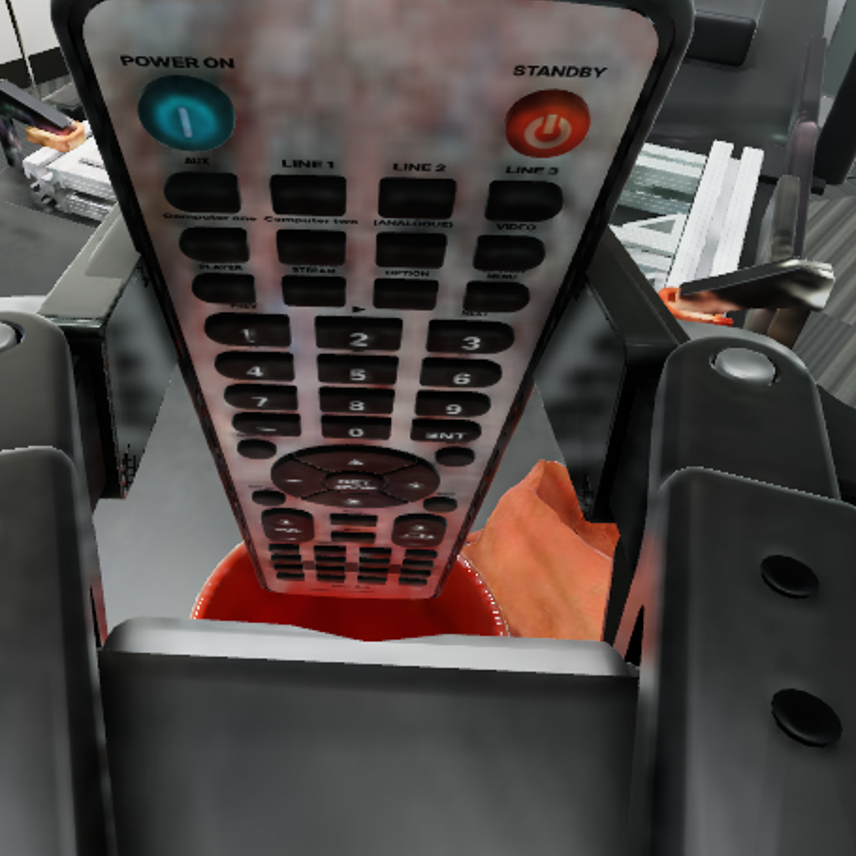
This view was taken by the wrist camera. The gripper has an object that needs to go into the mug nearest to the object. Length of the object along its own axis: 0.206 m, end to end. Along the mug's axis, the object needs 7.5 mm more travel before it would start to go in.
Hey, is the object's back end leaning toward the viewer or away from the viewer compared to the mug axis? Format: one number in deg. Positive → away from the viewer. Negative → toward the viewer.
-19.8

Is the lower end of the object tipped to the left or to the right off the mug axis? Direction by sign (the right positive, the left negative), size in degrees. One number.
0.3

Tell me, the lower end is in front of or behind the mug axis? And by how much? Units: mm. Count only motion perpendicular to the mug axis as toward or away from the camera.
18 mm behind

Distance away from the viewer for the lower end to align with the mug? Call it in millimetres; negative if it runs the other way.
-18
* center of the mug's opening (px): [348, 636]
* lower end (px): [351, 565]
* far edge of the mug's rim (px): [354, 514]
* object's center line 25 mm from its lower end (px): [352, 541]
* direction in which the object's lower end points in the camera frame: [0.01, 0.48, 0.88]
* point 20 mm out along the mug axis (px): [349, 596]
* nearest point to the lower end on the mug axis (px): [348, 622]
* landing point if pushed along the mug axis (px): [350, 580]
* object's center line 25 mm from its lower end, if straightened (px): [354, 512]
